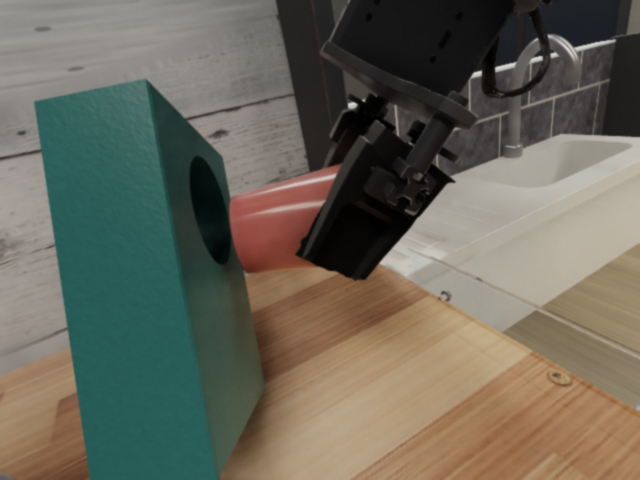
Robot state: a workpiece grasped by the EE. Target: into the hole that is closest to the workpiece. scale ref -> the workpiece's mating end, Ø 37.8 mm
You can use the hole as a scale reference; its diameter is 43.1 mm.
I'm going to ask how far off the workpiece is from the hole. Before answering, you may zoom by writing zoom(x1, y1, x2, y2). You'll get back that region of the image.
zoom(140, 50, 440, 350)
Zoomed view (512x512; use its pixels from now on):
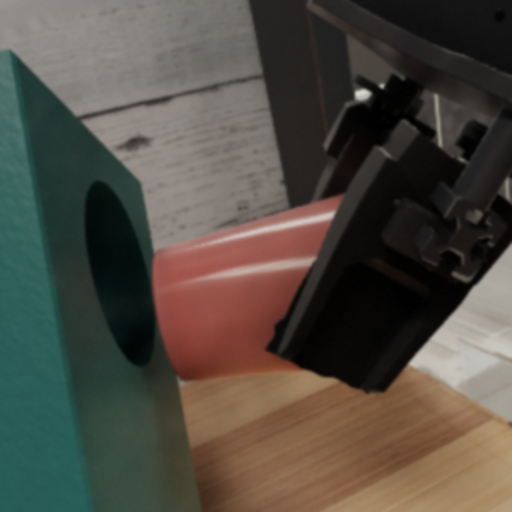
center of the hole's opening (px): [124, 275]
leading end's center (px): [172, 315]
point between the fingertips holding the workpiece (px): [314, 329]
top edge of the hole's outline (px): [102, 181]
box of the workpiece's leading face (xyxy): [150, 249, 191, 382]
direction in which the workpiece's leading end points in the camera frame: [-0.98, 0.19, 0.01]
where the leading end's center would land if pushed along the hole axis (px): [142, 321]
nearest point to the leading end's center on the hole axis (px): [155, 268]
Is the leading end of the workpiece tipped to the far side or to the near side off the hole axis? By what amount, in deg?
0°
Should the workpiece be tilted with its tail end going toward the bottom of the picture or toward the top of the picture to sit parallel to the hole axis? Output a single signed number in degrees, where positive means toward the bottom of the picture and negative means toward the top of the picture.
0
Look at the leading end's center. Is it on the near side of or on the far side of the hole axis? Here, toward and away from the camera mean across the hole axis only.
far side
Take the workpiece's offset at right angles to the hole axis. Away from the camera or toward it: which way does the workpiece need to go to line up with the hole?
toward
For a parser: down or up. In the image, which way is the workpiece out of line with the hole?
down
